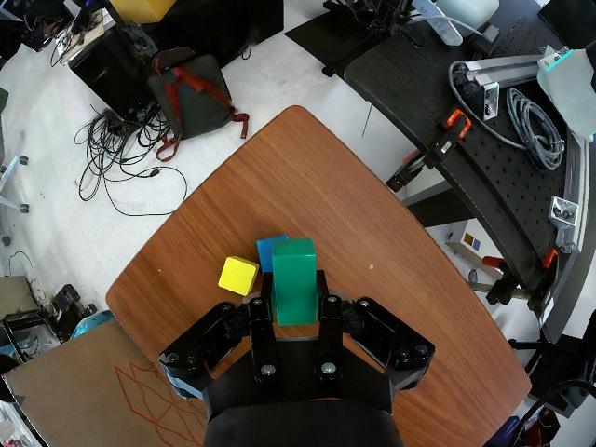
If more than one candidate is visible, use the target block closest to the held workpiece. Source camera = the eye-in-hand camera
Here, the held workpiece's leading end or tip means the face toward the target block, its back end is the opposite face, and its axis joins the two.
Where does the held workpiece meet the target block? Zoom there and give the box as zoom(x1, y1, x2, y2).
zoom(240, 220, 370, 350)
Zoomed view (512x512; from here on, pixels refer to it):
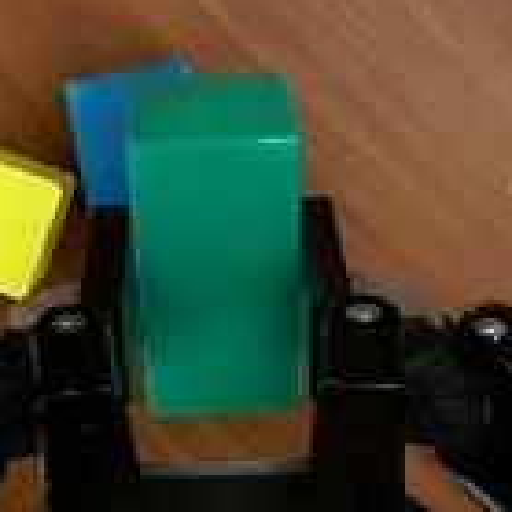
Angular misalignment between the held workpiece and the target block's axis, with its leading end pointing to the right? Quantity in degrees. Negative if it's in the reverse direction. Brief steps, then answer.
Leading end at (214, 208)
20 mm back along its center line: (216, 262)
If it were straight, that would be at (215, 219)
The difference has a component of 1.2 px to the right
At about 5.5 px/mm, that's 1.2 / 5.5 = 0.2 mm
Its back end leans asin(0.2 / 20) = 1° that way, so its leading end points to the left
So: -1
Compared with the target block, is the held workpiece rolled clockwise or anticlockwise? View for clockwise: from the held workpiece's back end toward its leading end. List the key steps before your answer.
Across its leading end, its midline runs from (142, 211) to (285, 205)
Matched to the target block, that would run from (144, 221) to (284, 195)
So it's rolled about 10° clockwise
So: Clockwise
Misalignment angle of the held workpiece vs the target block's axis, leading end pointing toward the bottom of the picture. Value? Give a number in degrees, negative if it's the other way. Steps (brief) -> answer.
Leading end at (214, 208)
20 mm back along its center line: (216, 262)
If it were straight, that would be at (215, 219)
The difference has a component of 43.5 px toward the bottom of the picture
At about 5.36 px/mm, that's 43.5 / 5.36 = 8.1 mm
Its back end leans asin(8.1 / 20) = 24° that way, so its leading end points toward the top of the picture
So: -24
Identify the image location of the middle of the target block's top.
(151, 199)
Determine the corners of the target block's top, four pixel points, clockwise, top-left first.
(61, 82), (187, 56), (242, 314), (117, 339)
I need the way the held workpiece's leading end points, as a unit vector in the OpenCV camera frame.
[-0.03, -0.32, 0.95]
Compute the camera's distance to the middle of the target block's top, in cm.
22.7 cm
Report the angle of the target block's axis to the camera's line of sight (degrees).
6
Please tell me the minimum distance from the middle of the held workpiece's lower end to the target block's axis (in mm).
13.9
